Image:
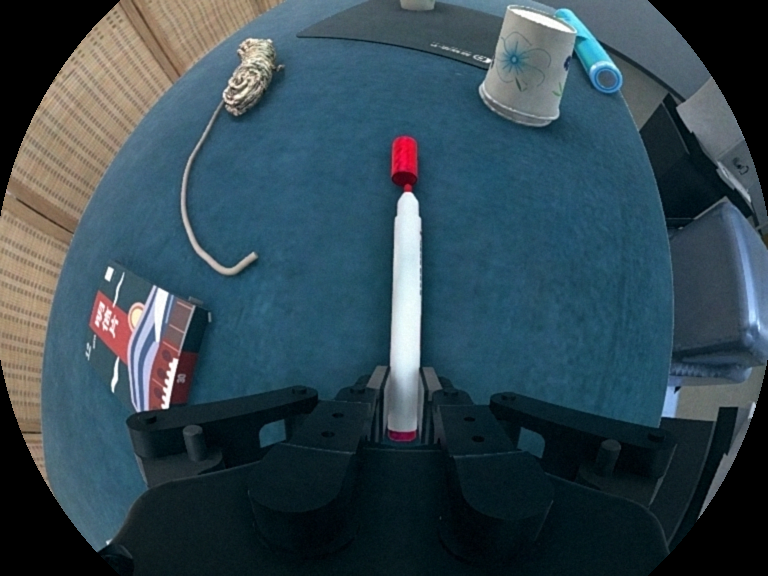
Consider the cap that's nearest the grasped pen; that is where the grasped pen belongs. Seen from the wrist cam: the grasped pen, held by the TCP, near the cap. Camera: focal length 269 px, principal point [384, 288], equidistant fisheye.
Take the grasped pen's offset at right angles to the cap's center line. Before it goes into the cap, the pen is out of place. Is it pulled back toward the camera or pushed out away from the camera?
Pulled back
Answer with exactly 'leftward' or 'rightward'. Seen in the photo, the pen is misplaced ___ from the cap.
rightward
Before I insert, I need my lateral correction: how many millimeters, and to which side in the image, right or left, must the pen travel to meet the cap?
2.2 mm, left
